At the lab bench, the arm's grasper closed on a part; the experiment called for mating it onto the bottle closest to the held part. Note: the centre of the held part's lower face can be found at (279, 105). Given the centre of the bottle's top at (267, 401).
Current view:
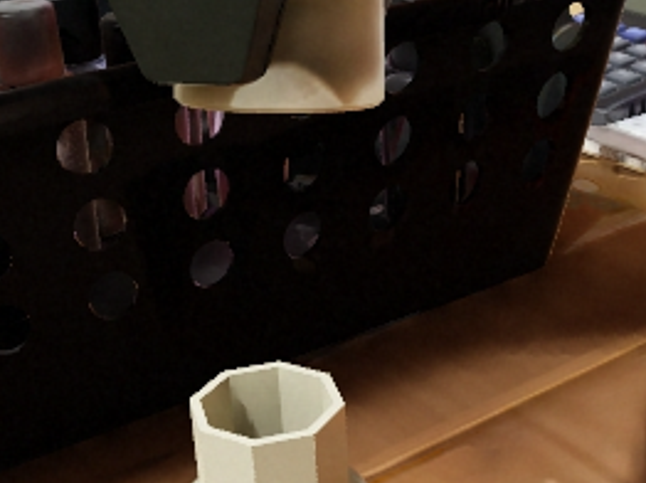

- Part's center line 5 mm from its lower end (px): (279, 66)
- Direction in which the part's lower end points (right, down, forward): [0.00, 0.98, 0.20]
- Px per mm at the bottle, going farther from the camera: 3.7
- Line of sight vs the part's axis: 86°
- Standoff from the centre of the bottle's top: 43.5 mm
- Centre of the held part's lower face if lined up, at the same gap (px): (242, 112)
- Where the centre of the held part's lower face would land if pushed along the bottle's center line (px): (300, 393)

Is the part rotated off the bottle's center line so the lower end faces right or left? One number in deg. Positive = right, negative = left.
-4

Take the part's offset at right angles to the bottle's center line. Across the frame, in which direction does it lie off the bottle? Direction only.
right

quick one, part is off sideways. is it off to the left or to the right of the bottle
to the right

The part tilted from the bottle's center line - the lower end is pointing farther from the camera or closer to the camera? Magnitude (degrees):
Closer, 14°

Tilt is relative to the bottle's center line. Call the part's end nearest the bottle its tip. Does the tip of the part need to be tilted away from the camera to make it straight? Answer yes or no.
yes

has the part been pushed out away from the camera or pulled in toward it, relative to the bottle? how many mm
pushed out away from the camera, 1.5 mm

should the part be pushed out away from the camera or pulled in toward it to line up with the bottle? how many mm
pulled in toward the camera, 1.5 mm
